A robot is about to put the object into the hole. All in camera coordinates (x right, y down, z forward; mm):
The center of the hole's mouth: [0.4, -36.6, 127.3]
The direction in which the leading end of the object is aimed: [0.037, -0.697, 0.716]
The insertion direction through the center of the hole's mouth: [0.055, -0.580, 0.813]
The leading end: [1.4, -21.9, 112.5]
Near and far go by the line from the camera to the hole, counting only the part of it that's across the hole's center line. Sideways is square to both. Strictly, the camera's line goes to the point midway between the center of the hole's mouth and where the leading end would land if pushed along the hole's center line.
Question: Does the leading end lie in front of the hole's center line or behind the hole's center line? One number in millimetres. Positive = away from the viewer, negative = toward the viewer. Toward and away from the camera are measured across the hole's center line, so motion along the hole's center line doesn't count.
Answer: 3

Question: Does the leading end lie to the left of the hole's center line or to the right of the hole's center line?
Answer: Right

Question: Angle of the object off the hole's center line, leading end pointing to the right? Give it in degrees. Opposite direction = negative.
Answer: -2

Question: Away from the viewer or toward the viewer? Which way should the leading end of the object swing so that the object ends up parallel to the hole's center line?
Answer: Away
